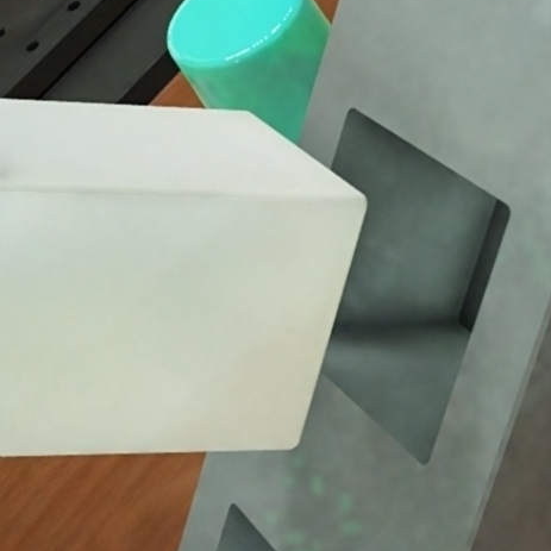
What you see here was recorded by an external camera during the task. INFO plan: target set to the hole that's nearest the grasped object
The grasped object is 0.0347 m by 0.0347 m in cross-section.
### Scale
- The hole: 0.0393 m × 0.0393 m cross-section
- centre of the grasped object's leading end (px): (272, 270)
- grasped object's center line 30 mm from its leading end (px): (40, 267)
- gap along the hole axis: 17.9 mm
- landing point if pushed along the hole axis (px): (378, 267)
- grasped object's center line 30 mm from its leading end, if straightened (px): (46, 275)
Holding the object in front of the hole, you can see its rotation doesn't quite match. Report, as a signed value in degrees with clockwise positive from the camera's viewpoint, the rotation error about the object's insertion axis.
-2 degrees
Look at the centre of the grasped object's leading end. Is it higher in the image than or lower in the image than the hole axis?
higher
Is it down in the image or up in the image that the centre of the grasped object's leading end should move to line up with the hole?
down
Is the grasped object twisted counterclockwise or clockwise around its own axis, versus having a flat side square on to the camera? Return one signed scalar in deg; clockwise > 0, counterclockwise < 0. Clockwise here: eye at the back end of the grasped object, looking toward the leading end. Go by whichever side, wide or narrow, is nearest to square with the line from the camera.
24
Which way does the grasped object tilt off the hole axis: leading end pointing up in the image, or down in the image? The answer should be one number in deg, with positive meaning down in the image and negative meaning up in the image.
2
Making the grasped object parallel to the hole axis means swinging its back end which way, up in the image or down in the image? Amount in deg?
down, 2°
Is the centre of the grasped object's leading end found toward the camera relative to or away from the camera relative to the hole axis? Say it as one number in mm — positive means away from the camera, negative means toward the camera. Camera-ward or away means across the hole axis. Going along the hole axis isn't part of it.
1.8
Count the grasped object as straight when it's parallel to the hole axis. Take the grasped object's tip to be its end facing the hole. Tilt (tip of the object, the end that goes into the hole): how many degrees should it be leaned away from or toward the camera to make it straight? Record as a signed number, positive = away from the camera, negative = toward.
4°
